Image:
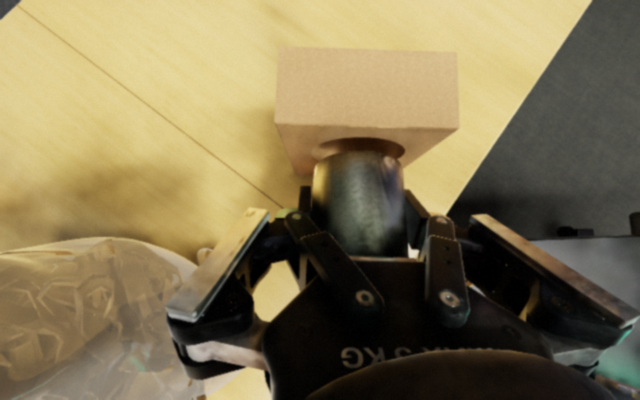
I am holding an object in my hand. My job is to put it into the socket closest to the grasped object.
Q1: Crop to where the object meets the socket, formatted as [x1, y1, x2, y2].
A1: [260, 100, 440, 280]
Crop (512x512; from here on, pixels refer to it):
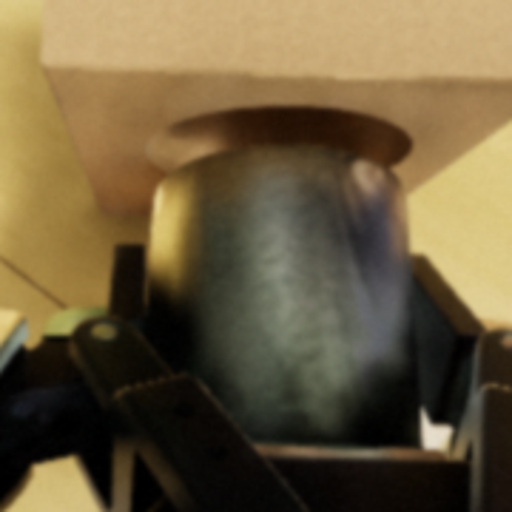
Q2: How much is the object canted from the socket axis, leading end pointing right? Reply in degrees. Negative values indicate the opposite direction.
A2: 0
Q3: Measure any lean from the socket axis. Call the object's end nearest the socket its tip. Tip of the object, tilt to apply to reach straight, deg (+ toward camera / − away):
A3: 7°
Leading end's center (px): (277, 192)
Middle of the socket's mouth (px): (275, 154)
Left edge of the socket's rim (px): (145, 156)
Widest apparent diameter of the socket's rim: 265 px
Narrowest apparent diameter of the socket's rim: 82 px
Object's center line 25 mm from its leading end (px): (276, 297)
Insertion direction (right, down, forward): [0.03, -0.99, 0.12]
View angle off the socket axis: 73°
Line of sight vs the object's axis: 69°
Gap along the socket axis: 8.1 mm
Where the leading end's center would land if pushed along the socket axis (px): (277, 158)
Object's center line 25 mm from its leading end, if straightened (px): (276, 299)
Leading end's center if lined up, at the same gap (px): (275, 189)
